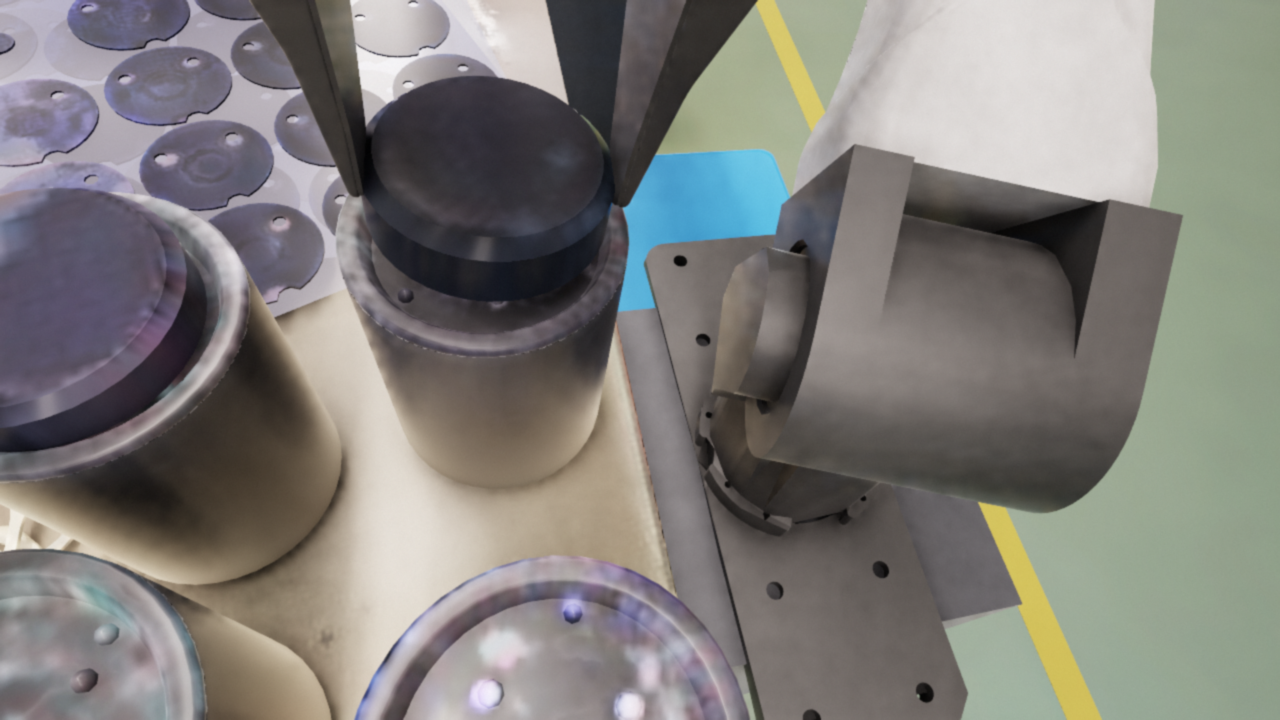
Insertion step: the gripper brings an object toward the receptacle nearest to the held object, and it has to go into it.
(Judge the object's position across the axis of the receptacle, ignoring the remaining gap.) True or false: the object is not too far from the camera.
False
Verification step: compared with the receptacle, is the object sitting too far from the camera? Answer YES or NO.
YES
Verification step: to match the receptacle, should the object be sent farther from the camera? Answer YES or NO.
NO
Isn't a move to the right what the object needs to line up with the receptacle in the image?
No
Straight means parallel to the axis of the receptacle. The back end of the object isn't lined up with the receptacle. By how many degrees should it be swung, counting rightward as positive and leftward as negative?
-4.1°
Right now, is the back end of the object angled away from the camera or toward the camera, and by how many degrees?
Away from the camera, 1.6 degrees
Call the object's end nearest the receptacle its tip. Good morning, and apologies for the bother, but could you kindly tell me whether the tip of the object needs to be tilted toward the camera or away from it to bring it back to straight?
Away
